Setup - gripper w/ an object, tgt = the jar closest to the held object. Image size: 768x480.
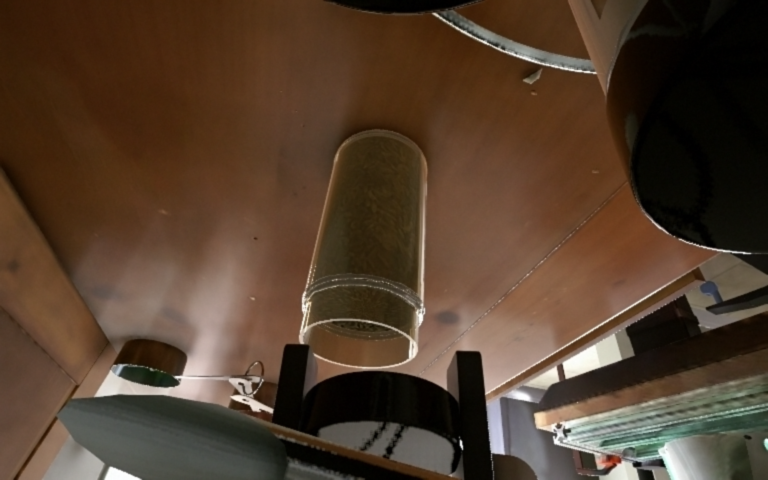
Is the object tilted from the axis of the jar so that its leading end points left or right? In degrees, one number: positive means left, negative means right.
1
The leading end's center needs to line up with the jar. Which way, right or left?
Left
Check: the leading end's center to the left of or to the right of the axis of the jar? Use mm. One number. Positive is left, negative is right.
-9.2
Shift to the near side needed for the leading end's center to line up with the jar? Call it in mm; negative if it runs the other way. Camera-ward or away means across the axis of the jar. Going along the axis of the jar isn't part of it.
-6.7
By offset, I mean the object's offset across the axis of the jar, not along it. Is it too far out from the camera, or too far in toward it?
Too far in toward the camera, 6.7 mm.
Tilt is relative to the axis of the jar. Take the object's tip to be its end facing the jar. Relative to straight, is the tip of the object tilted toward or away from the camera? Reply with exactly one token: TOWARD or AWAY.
AWAY
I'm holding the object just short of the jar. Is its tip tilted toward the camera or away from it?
Away from the camera.
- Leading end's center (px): (381, 412)
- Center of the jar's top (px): (358, 346)
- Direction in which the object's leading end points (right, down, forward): [0.05, -0.66, 0.75]
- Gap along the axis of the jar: 21.8 mm
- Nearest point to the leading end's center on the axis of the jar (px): (349, 415)
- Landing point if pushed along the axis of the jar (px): (387, 340)
